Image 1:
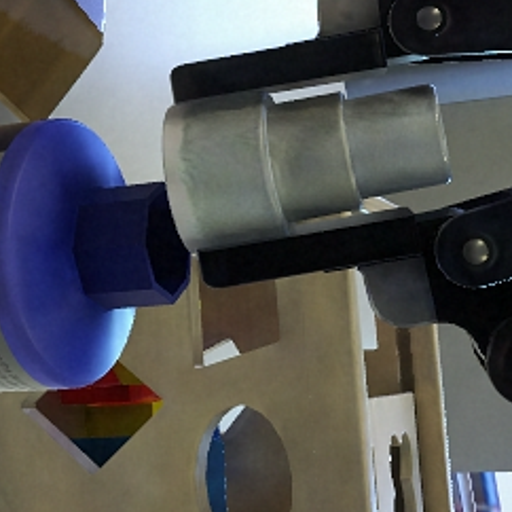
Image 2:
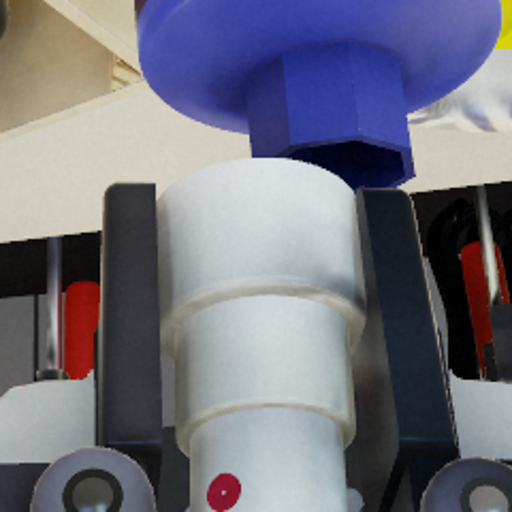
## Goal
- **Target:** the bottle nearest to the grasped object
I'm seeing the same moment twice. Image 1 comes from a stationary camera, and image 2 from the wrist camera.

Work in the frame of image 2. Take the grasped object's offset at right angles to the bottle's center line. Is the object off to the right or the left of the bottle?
It's off to the left.

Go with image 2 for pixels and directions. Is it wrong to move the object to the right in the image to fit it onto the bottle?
No

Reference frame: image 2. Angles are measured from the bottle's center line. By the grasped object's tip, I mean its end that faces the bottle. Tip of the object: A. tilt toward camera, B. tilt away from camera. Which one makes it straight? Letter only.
A

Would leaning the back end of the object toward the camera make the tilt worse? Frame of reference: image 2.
Yes

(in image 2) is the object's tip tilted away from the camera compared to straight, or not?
yes
